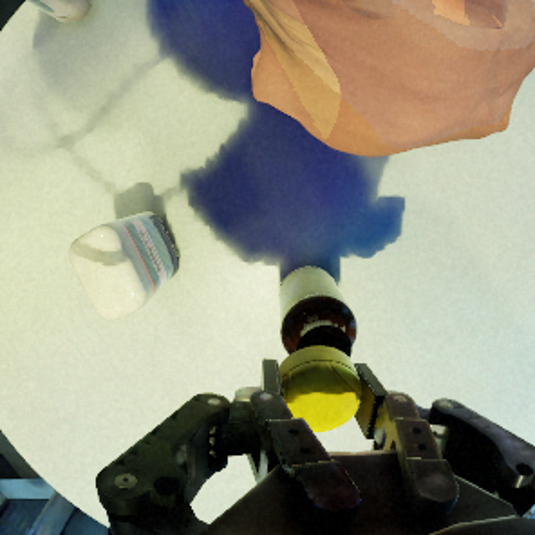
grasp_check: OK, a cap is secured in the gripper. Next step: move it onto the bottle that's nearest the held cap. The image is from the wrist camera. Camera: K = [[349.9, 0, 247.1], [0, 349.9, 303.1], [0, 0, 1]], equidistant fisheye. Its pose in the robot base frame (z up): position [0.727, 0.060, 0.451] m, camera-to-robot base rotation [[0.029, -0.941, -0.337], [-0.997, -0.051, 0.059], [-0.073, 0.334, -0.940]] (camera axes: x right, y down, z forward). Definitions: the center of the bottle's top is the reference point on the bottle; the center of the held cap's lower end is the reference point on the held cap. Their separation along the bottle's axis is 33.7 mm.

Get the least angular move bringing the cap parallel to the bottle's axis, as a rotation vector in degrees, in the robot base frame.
[-2, 7, 0]
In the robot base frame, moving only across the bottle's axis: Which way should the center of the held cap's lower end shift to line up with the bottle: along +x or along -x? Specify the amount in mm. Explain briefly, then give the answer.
Move right ≈ 7.9 mm, along [0.31, -0.95, 0.00]
Move farther from the camera ≈ 3.9 mm, along [-0.95, -0.31, 0.00]
x: 7.9 × 0.31 + 3.9 × -0.95 = -1.3 mm
So: -x, 1.3 mm
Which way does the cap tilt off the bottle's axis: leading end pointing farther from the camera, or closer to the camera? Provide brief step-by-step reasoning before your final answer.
If it were straight, the cap would be seen about 33° from end-on
It's seen about 39° from end-on
Its rear end leans 39 - 33 = 6° farther from the camera, so its leading end points closer to the camera
So: closer
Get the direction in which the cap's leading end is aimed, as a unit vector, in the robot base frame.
[0.11, 0.03, -0.99]
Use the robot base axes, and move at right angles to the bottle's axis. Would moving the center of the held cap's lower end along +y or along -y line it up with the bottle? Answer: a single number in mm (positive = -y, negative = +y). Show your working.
Move right ≈ 7.9 mm, along [0.31, -0.95, 0.00]
Move farther from the camera ≈ 3.9 mm, along [-0.95, -0.31, 0.00]
y: 7.9 × -0.95 + 3.9 × -0.31 = -8.7 mm
So: 8.7
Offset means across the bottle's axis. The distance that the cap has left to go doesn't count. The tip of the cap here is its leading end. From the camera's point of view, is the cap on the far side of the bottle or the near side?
The near side
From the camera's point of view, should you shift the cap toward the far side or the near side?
The far side
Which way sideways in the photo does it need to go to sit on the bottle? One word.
right
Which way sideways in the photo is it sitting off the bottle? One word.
left
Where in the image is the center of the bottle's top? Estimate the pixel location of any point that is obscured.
(324, 351)
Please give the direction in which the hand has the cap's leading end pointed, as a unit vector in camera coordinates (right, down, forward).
[0.05, -0.44, 0.90]
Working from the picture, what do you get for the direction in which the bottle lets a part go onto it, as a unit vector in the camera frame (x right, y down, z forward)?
[0.07, -0.33, 0.94]
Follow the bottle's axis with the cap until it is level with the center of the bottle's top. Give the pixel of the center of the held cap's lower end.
(309, 348)
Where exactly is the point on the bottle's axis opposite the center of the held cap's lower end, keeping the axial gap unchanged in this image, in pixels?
(332, 383)
